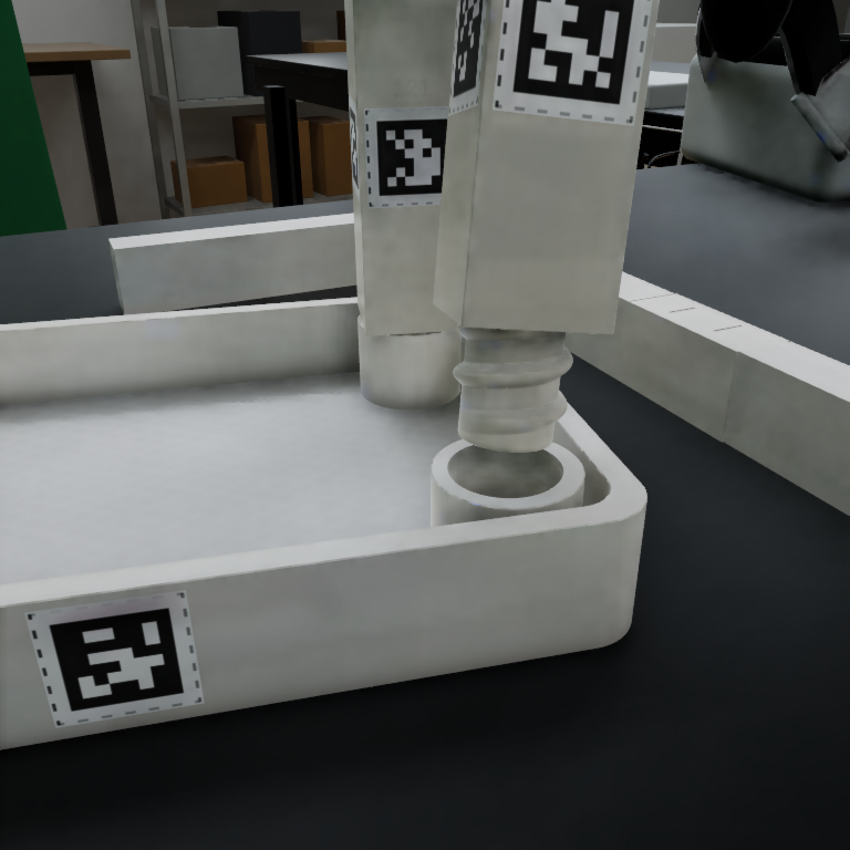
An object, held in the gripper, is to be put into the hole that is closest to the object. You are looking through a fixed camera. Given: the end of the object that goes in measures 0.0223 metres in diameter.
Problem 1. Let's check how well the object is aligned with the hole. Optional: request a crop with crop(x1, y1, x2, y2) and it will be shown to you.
crop(180, 0, 710, 530)
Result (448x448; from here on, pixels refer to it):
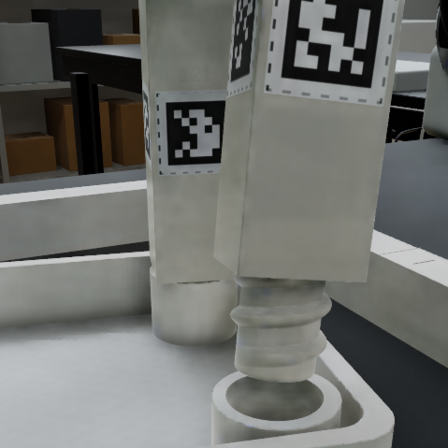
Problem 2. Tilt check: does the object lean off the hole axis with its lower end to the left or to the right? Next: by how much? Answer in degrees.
Left, 4 deg
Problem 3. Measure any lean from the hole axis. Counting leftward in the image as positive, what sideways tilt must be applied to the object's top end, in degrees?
4°
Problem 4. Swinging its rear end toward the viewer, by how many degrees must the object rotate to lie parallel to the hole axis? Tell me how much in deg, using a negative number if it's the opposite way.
11
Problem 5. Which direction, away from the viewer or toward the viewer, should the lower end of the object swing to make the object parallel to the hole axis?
Away
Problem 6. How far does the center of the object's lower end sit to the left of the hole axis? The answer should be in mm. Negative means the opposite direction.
0.4
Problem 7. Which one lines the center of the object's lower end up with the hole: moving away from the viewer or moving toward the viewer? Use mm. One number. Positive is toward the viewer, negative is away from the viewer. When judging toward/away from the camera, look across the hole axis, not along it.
2.0
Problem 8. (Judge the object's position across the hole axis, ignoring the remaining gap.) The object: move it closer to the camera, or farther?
Closer
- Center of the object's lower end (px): (273, 371)
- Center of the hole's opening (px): (274, 395)
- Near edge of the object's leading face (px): (273, 383)
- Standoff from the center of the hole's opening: 5.7 mm
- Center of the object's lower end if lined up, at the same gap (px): (275, 375)
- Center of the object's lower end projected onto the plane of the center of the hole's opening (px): (273, 391)
